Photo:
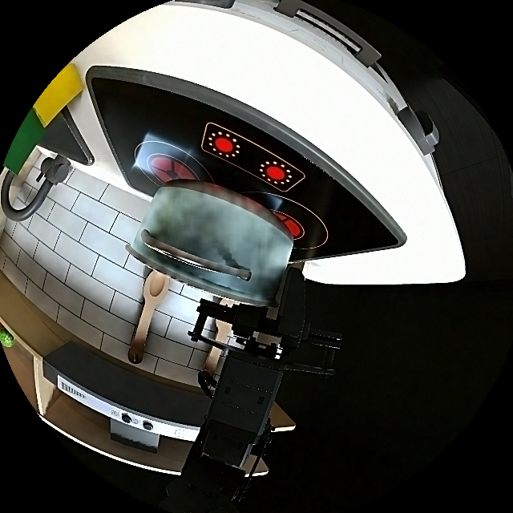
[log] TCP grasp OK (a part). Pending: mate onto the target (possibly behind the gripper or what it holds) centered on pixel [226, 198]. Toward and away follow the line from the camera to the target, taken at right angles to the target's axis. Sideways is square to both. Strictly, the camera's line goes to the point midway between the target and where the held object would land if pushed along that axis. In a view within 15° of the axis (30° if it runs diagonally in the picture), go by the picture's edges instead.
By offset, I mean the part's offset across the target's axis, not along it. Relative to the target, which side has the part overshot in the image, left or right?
Right
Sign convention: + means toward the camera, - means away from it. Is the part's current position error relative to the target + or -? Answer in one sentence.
The error is +.
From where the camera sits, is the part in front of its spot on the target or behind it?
in front
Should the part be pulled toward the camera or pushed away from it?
pushed
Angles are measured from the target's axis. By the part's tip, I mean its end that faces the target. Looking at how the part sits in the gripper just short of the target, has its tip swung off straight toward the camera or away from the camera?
Its tip has swung 9.0° toward the camera.
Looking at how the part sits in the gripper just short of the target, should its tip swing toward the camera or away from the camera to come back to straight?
Its tip should swing 9.0° away from the camera.
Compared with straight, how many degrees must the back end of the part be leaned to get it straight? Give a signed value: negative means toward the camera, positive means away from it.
-9.0°
